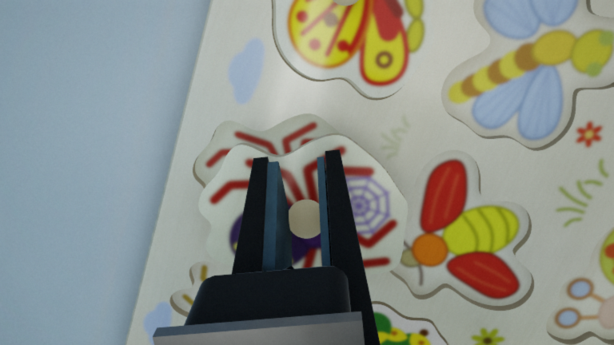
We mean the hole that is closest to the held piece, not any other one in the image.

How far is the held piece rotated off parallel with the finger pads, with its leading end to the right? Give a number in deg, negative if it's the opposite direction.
0
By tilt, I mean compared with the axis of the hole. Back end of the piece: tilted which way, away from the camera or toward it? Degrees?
Toward the camera, 6°
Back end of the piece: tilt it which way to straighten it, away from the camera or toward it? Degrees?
Away from the camera, 6°
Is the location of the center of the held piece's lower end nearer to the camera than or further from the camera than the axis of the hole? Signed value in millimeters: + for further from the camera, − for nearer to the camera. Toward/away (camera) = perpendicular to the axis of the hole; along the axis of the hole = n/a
-3.8
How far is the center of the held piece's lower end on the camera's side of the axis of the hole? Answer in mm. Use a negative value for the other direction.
3.8
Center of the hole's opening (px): (280, 187)
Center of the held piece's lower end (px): (302, 220)
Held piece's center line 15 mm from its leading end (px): (300, 237)
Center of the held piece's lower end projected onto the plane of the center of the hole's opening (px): (309, 184)
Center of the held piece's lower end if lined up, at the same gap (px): (269, 223)
